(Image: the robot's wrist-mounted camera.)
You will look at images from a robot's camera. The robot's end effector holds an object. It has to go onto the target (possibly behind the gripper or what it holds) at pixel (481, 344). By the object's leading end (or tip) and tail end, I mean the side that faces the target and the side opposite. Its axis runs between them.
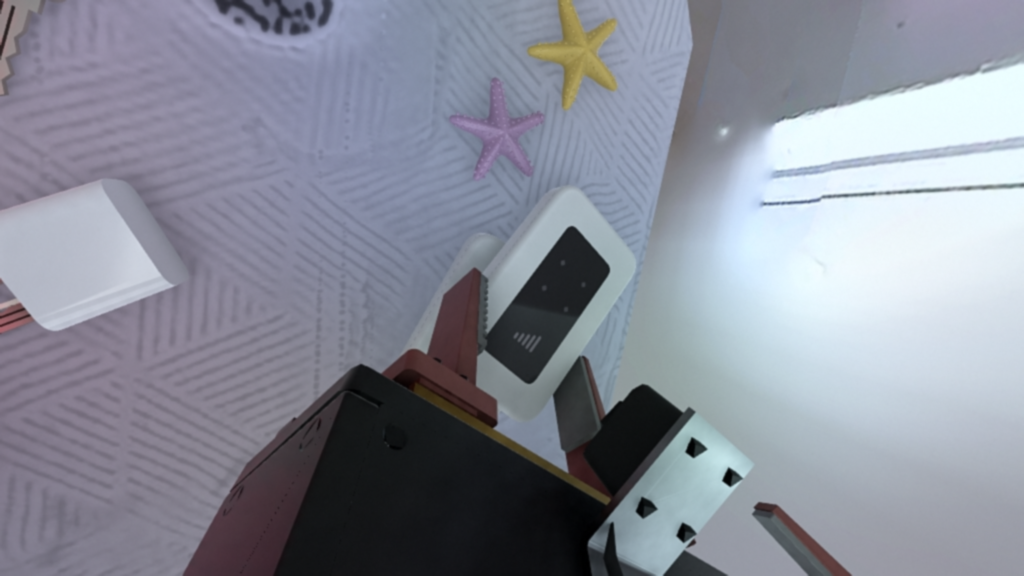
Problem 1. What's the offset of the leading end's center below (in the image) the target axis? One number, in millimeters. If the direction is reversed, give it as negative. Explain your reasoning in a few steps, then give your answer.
Leading end at (534, 300), target at (481, 344)
Gap along the axis ≈ 12.4 mm
Pushed straight on, it lands at (524, 294)
Its miss has a component of 44.7 px toward the top of the picture
Scale that way ≈ 1.98 px/mm
Offset = 44.7 / 1.98 = 22.6 mm
Final answer: -22.6

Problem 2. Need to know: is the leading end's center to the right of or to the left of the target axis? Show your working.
Leading end at (534, 300), target at (481, 344)
Gap along the axis ≈ 12.4 mm
Pushed straight on, it lands at (524, 294)
Its miss has a component of 42.9 px right
Scale that way ≈ 1.95 px/mm
Offset = 42.9 / 1.95 = 22.0 mm
Final answer: Right

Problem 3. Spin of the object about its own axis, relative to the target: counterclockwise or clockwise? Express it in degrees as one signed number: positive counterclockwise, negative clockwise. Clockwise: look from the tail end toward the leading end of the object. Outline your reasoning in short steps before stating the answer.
Across its leading end, its midline runs from (471, 386) to (590, 223)
Matched to the target, that would run from (488, 396) to (577, 211)
So it's rolled about 12° clockwise
Final answer: -12

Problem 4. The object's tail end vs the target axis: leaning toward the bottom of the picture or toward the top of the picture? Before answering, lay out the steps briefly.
Leading end at (534, 300)
10 mm back along its center line: (546, 303)
If it were straight, that would be at (543, 305)
The difference has a component of 2.2 px toward the top of the picture
At about 2.21 px/mm, that's 2.2 / 2.21 = 1.0 mm
Its tail end leans asin(1.0 / 10) = 6° that way, so its leading end points toward the bottom of the picture
Final answer: Up

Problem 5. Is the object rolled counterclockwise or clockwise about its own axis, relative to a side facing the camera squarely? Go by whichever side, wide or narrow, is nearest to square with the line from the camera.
Clockwise

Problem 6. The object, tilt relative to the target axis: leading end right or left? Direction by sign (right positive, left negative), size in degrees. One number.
-6

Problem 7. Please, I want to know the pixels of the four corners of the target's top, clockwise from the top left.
(482, 228), (573, 285), (481, 447), (377, 410)

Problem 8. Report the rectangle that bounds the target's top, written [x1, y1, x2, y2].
[377, 228, 573, 447]

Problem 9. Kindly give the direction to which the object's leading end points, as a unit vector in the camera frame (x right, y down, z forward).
[-0.46, -0.09, 0.88]

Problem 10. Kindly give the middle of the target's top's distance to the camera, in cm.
19.6 cm

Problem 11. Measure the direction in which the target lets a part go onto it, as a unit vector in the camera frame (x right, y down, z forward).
[-0.36, -0.19, 0.91]

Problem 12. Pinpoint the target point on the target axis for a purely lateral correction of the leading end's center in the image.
(489, 353)

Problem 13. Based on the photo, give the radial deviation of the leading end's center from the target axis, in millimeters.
31.5
